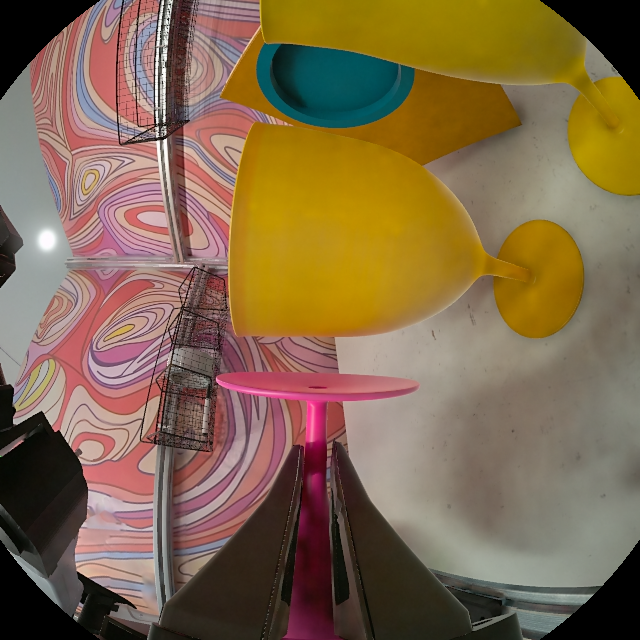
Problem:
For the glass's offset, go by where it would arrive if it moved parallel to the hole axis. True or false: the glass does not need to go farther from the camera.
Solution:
True
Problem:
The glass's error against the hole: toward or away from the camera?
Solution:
Away
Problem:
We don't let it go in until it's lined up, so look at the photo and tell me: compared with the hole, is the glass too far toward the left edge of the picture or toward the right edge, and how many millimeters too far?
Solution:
Toward the left edge, 4.5 mm
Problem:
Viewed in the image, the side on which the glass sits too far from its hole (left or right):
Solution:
Left
